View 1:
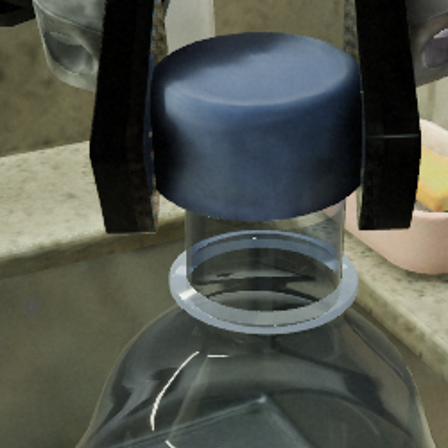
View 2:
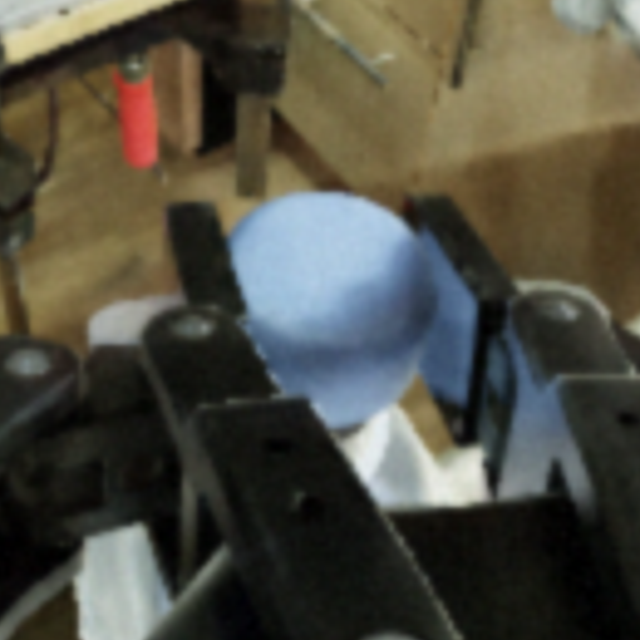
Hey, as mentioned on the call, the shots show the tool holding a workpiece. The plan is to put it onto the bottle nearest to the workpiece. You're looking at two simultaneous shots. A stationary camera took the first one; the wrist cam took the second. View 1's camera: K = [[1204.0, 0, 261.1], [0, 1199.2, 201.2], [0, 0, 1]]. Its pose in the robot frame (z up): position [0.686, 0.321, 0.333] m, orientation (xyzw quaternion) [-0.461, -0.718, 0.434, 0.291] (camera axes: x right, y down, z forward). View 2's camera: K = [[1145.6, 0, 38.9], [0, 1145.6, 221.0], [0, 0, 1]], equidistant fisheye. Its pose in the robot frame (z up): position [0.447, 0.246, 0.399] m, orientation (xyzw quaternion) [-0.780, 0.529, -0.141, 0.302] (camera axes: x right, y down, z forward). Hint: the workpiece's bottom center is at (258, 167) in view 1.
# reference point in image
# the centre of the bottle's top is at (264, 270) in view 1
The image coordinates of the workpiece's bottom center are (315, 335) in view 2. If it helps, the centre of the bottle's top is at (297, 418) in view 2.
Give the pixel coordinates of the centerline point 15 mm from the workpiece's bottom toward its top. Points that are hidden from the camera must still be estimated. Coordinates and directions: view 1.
(255, 73)
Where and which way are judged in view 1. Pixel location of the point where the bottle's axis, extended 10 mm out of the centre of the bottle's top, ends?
(265, 213)
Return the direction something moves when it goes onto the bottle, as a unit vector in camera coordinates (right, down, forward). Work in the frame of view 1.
[-0.02, 0.89, 0.45]
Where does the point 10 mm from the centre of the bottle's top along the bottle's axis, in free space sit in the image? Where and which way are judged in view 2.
(303, 386)
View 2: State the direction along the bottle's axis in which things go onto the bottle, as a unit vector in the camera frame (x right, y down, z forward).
[0.10, 0.62, 0.78]
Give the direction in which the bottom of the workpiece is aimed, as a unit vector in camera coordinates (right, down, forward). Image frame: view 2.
[0.06, 0.66, 0.75]
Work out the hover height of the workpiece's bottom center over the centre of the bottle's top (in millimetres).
19.3 mm
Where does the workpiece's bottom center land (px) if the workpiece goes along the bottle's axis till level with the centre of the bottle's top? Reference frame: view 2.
(303, 400)
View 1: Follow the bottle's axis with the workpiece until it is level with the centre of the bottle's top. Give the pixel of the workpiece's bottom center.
(256, 280)
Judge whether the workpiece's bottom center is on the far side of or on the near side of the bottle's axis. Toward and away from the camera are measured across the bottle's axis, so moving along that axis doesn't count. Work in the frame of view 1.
near side
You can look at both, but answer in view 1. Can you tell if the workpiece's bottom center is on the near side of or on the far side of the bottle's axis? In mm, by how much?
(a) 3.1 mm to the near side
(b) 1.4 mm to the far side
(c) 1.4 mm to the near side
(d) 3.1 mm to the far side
a
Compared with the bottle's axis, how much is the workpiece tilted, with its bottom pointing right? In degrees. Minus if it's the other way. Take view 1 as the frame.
2
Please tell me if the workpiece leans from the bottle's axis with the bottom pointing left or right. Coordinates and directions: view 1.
right
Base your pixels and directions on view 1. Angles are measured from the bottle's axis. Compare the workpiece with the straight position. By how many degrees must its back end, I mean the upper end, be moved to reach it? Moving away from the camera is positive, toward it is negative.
+3°
